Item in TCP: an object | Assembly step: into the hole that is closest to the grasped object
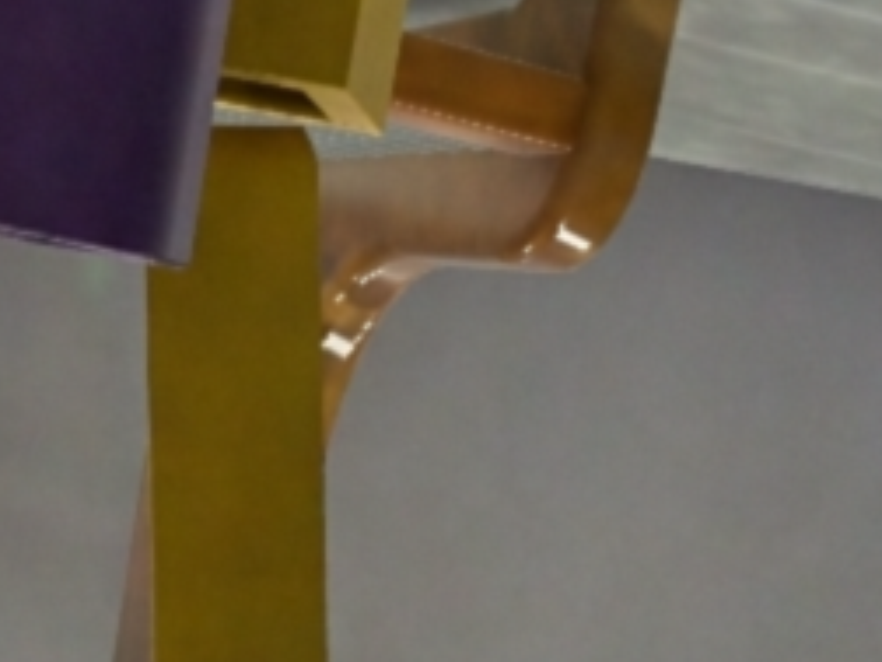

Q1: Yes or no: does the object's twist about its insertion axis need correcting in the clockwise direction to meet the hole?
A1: No
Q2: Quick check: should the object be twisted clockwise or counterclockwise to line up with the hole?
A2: counterclockwise
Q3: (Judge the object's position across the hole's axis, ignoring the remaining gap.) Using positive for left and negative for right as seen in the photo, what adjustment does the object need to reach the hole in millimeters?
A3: +2 mm
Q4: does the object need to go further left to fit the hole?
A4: yes
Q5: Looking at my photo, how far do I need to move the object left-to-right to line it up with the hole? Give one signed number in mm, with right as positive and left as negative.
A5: -2 mm
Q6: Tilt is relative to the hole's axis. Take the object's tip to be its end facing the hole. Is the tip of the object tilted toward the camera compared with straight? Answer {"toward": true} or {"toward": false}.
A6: {"toward": false}
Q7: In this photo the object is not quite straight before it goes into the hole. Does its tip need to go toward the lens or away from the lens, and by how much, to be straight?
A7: Toward the lens, 14.9°
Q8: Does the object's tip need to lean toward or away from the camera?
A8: It needs to lean toward the camera.
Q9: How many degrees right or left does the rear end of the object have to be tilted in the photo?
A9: 10.0° left.
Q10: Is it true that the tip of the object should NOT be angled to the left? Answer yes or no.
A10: yes
